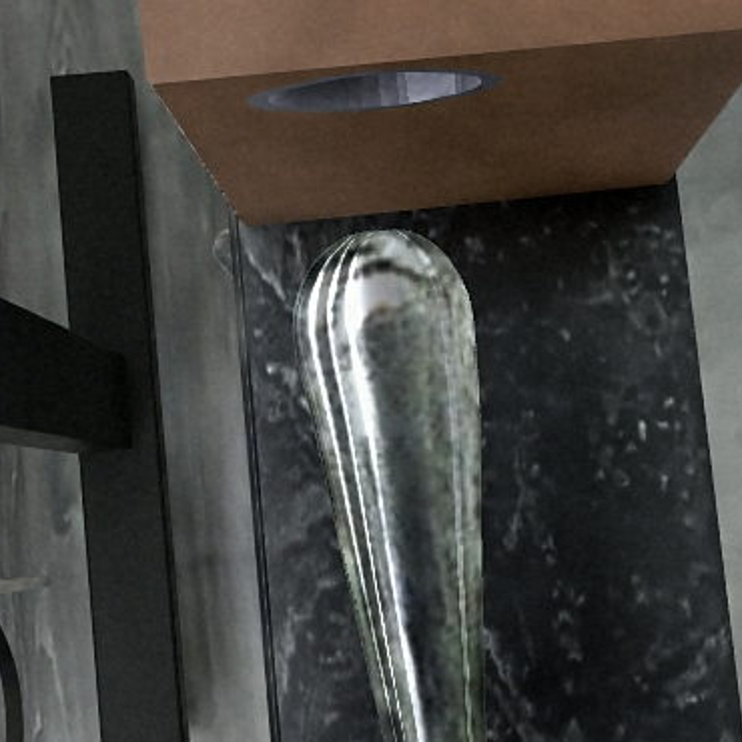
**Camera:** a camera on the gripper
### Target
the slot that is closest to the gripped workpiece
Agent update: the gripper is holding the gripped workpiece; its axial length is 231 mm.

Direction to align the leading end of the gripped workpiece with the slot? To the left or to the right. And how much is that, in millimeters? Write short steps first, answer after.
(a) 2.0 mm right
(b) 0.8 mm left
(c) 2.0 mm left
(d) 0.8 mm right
Leading end at (375, 231), slot at (375, 91)
Gap along the axis ≈ 20.4 mm
Pushed straight in, it lands at (357, 70)
Its miss has a component of 15.9 px to the left
Scale that way ≈ 7.89 px/mm
Offset = 15.9 / 7.89 = 2.0 mm
Answer: a
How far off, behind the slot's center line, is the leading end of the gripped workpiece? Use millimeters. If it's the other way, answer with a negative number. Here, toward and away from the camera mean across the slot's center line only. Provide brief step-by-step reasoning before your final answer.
Leading end at (375, 231), slot at (375, 91)
Gap along the axis ≈ 20.4 mm
Pushed straight in, it lands at (357, 70)
Its miss has a component of 22.6 px toward the viewer
Scale that way ≈ 2.94 px/mm
Offset = 22.6 / 2.94 = 7.7 mm
Answer: -7.7
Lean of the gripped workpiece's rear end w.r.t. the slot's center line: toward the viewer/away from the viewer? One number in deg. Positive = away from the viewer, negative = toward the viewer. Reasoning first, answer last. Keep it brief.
If it were straight, the gripped workpiece would be seen about 76° from end-on
It's seen about 89° from end-on
Its rear end leans 89 - 76 = 13° away from the viewer, so its leading end points toward the viewer
Answer: 13
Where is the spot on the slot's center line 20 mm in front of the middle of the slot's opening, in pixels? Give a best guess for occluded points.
(392, 241)
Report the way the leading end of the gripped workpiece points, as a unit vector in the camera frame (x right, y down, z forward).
[-0.10, -0.98, -0.15]
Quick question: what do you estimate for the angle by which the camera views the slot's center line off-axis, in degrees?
69
